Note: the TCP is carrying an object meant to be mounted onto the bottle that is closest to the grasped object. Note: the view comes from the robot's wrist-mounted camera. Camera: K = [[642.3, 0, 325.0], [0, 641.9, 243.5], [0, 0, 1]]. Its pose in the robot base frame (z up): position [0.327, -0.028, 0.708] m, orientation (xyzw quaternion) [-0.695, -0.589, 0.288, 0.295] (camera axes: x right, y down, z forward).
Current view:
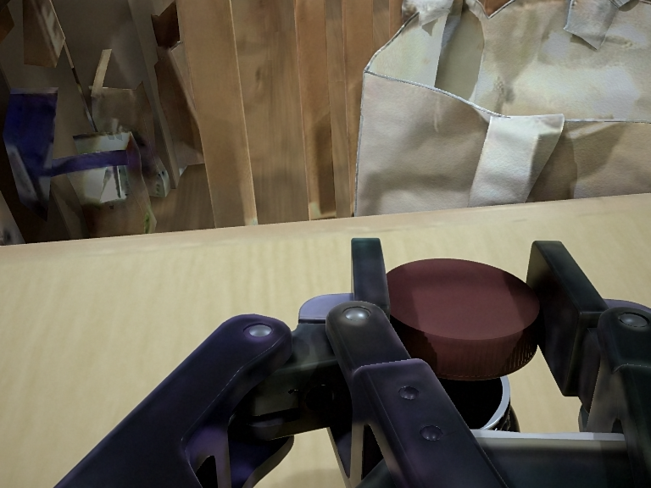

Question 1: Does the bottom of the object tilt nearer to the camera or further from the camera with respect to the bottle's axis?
nearer
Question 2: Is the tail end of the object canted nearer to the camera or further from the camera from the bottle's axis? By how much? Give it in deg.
16 degrees further
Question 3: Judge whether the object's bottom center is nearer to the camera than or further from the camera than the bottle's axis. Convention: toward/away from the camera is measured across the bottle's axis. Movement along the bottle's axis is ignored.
nearer
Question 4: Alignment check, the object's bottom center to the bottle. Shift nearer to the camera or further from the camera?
further
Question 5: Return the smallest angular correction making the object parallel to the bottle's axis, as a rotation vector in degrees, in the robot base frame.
[5, 15, 0]
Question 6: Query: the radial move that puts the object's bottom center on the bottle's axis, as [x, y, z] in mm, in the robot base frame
[-2.6, 1.3, 0.0]
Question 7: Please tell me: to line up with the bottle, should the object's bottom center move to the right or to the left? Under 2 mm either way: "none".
none
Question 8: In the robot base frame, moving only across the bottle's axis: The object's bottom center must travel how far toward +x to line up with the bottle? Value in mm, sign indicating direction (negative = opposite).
-2.6
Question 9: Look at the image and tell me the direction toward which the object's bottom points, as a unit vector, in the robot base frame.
[0.26, -0.09, -0.96]
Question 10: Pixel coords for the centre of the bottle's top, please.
(447, 382)
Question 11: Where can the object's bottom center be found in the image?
(452, 330)
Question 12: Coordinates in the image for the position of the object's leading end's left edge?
(372, 319)
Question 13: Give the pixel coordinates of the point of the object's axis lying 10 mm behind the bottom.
(456, 296)
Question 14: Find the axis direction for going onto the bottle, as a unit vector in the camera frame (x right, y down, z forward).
[0.05, 0.75, 0.66]
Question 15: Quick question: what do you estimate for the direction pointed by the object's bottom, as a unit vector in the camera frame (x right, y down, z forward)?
[-0.01, 0.90, 0.43]
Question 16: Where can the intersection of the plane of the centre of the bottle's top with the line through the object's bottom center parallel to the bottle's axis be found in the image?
(445, 390)
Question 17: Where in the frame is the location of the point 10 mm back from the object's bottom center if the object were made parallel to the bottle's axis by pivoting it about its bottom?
(456, 303)
